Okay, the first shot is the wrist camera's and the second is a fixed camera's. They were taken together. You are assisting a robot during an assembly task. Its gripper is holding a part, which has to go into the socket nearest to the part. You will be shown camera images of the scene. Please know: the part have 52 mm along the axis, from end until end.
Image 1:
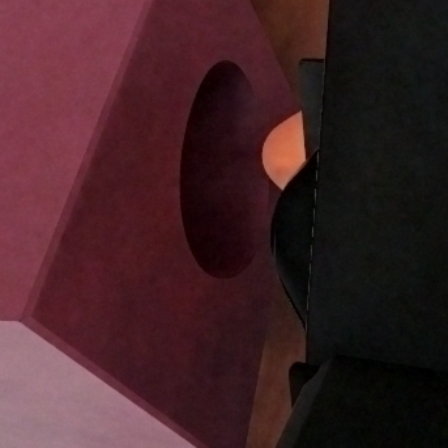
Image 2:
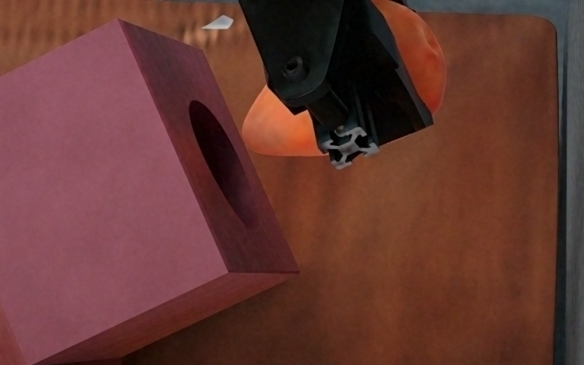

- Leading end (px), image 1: [265, 152]
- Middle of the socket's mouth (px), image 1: [230, 172]
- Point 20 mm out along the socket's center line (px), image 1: [349, 169]
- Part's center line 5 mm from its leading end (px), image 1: [294, 154]
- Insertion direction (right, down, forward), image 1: [-0.96, 0.06, 0.28]
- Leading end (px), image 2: [245, 141]
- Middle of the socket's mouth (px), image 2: [224, 164]
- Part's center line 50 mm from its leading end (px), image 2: [422, 45]
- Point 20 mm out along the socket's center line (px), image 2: [297, 128]
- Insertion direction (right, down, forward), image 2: [-0.89, 0.42, 0.19]
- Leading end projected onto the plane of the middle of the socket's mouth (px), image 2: [221, 153]
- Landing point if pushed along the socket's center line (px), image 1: [226, 153]
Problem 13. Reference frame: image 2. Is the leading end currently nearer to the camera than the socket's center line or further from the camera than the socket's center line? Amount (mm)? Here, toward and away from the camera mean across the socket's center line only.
Further, 2 mm
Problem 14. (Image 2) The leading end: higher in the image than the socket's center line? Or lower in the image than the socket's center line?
Higher
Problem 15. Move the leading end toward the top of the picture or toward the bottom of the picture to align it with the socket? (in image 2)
Down
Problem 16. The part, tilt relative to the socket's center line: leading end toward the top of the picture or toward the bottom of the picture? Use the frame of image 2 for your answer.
Down
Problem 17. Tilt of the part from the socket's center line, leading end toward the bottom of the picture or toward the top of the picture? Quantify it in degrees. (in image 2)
Down, 2°
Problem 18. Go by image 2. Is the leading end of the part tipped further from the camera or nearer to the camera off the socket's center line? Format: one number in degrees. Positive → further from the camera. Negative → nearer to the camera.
7
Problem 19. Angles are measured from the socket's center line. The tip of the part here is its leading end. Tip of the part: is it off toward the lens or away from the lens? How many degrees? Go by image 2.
Away from the lens, 7°
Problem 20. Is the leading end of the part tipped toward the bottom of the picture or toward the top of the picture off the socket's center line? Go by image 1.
Up
